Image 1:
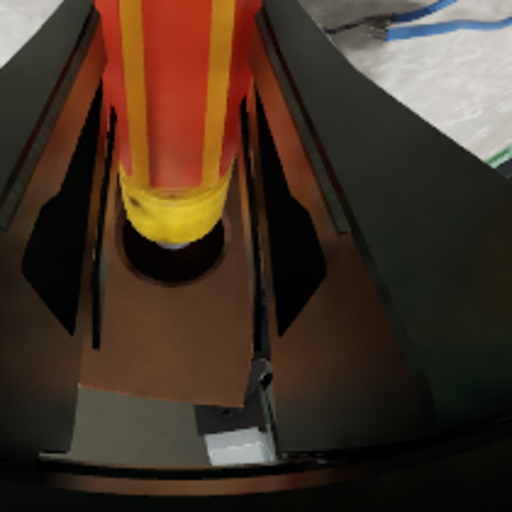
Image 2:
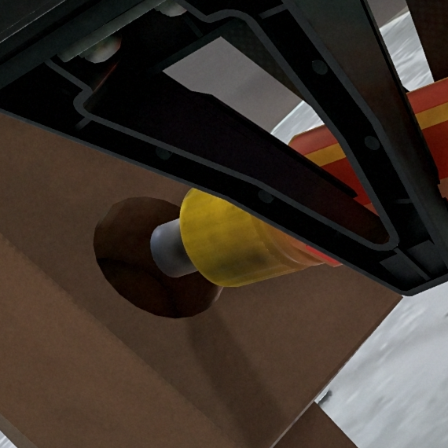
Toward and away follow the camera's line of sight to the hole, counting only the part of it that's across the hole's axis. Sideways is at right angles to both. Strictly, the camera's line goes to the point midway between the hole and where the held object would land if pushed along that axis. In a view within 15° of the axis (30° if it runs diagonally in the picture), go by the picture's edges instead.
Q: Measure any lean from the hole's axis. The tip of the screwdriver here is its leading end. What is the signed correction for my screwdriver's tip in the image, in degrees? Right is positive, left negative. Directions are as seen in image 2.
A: 25°

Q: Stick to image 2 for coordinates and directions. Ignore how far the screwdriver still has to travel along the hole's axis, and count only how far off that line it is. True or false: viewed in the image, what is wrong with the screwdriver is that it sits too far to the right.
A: True
